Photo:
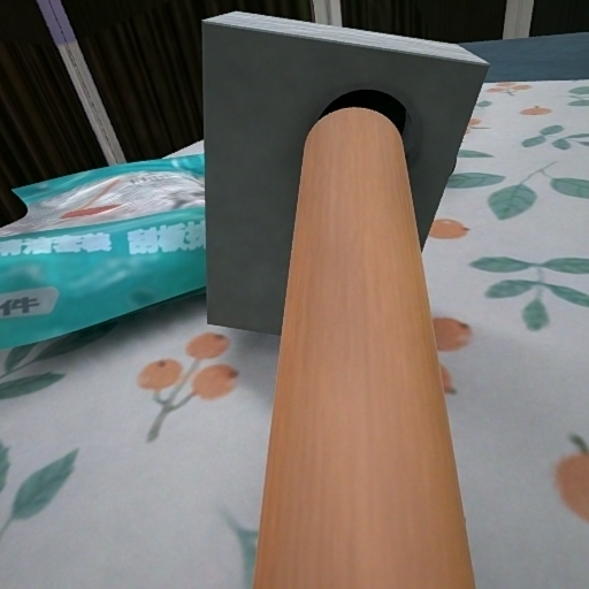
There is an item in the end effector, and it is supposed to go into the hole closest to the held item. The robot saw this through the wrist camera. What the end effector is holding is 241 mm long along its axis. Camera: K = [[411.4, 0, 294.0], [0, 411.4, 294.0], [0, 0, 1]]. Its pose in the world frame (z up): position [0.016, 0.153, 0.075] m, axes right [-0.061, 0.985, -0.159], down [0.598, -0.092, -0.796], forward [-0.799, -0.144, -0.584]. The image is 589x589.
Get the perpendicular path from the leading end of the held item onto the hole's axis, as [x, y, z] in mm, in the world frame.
[0.1, 2.9, -0.2]
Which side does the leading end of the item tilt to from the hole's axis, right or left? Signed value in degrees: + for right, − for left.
1
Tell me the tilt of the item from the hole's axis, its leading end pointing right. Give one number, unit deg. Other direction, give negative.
1
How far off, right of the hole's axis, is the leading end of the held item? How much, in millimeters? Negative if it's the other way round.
-2.9
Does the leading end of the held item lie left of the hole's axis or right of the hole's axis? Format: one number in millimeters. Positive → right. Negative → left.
-2.9
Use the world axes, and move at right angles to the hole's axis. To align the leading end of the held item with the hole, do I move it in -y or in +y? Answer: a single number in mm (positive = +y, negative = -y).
2.9
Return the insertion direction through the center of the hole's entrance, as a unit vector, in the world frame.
[-1.00, 0.04, 0.00]
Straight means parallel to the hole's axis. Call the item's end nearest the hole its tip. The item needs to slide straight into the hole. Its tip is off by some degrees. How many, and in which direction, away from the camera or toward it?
15 degrees, toward the camera.
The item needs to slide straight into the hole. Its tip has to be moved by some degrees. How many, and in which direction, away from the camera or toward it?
15 degrees, away from the camera.
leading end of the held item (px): [352, 151]
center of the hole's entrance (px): [362, 141]
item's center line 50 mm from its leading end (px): [355, 296]
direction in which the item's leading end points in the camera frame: [0.08, -0.79, 0.61]
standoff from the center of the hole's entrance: 8.2 mm
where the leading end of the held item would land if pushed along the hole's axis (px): [352, 142]
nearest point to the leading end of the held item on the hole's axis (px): [363, 150]
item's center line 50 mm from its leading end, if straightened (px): [355, 244]
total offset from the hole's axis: 2.9 mm
